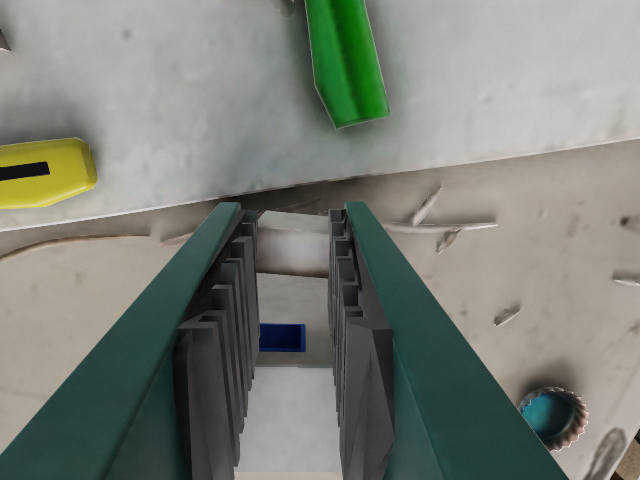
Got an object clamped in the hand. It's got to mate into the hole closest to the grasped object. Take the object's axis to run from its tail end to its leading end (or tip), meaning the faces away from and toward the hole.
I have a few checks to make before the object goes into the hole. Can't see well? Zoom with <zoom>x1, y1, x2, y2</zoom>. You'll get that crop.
<zoom>120, 150, 450, 480</zoom>
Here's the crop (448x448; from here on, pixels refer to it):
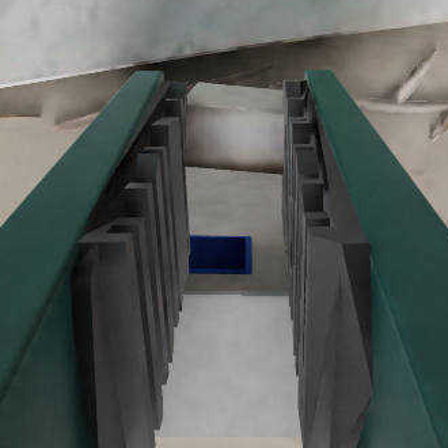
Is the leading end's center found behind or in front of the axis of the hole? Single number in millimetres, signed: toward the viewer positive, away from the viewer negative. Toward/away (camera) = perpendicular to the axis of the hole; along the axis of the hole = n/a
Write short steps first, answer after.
Leading end at (240, 156), hole at (186, 252)
Gap along the axis ≈ 17.0 mm
Pushed straight in, it lands at (237, 255)
Its miss has a component of 3.0 px toward the viewer
Scale that way ≈ 2.78 px/mm
Offset = 3.0 / 2.78 = 1.1 mm
So: +1.1
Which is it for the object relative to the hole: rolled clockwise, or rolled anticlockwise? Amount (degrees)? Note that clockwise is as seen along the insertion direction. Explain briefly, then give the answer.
Across its leading end, its midline runs from (184, 152) to (297, 161)
Matched to the hole, that would run from (182, 155) to (297, 157)
So it's rolled about 9° clockwise
So: Clockwise, 9 degrees
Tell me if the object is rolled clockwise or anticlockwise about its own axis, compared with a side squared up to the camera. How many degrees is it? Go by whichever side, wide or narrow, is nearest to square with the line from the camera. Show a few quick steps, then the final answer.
Across its leading end, its midline runs from (184, 152) to (297, 161)
Square to the camera, that would run from (182, 156) to (297, 157)
So it's rolled about 10° clockwise
So: Clockwise, 10 degrees
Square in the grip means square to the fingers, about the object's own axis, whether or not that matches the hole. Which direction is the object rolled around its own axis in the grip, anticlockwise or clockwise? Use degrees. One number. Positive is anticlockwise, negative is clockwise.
-10
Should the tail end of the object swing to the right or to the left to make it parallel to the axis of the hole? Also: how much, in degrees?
Right, 1 degree
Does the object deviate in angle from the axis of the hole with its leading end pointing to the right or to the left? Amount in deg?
Right, 1 degree
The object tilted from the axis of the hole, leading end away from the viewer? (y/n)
Yes
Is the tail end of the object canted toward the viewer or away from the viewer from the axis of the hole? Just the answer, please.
Toward
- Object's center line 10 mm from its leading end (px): (240, 97)
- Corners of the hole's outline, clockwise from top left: (133, 235), (246, 237), (245, 272), (116, 270)
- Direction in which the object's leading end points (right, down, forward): [-0.03, 0.93, 0.36]
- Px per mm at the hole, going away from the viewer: 2.8
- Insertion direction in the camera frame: [-0.04, 0.97, 0.22]
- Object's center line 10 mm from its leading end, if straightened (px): (241, 94)
